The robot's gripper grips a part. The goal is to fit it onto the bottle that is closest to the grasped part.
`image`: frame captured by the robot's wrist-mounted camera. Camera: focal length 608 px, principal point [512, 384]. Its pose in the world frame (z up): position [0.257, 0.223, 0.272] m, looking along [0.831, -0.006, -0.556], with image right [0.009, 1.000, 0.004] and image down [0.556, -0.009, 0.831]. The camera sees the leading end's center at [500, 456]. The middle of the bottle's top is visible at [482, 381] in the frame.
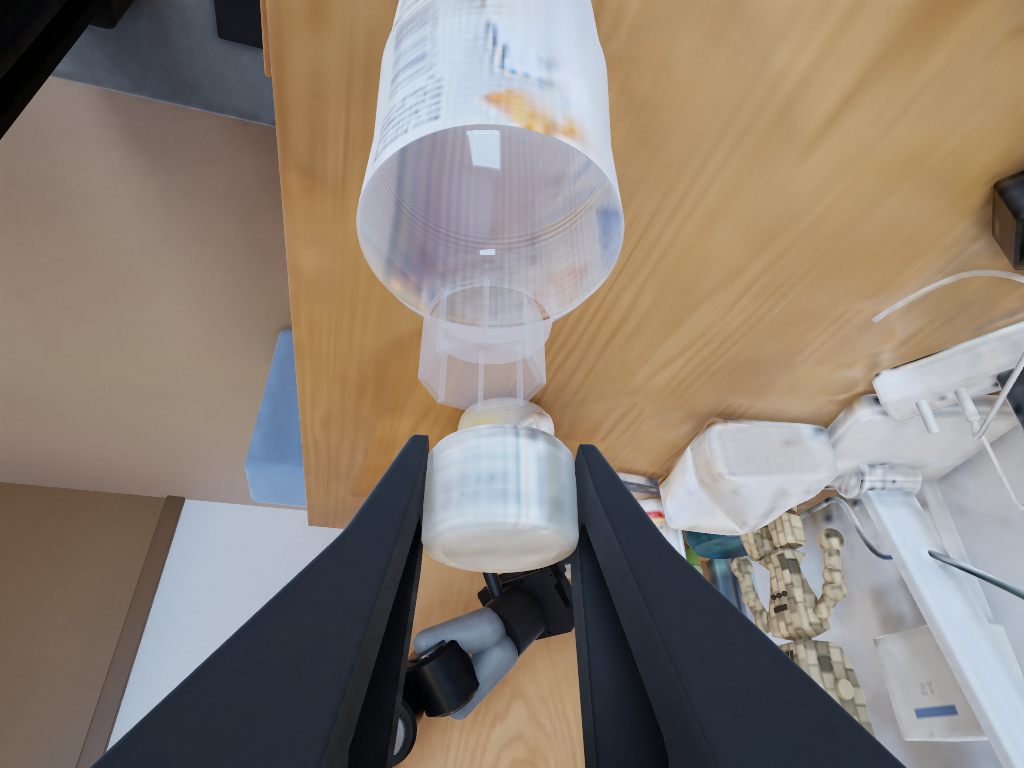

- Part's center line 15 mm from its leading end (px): [500, 528]
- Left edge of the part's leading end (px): [431, 456]
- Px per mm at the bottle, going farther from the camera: 3.0
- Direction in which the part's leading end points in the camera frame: [-0.02, -0.82, 0.57]
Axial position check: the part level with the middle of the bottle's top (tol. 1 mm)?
No
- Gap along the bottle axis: 9 mm
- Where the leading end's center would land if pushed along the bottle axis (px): [500, 418]
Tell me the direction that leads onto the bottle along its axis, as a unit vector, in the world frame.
[0.00, 0.00, -1.00]
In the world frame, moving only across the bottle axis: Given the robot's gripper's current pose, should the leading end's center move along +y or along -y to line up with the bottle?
-y
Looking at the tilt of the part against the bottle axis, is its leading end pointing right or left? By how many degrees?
Left, 1 deg
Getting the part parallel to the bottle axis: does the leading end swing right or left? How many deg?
Right, 1 deg
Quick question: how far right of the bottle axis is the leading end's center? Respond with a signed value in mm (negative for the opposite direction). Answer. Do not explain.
4
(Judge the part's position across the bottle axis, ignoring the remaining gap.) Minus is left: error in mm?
4 mm
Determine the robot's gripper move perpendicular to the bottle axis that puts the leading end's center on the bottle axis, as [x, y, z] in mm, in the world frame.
[-13.8, -3.1, 0.0]
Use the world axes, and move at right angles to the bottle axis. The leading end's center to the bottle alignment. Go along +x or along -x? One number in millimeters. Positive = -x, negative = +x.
14
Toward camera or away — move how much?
14 mm toward the camera.
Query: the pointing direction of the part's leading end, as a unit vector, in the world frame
[0.02, -0.01, -1.00]
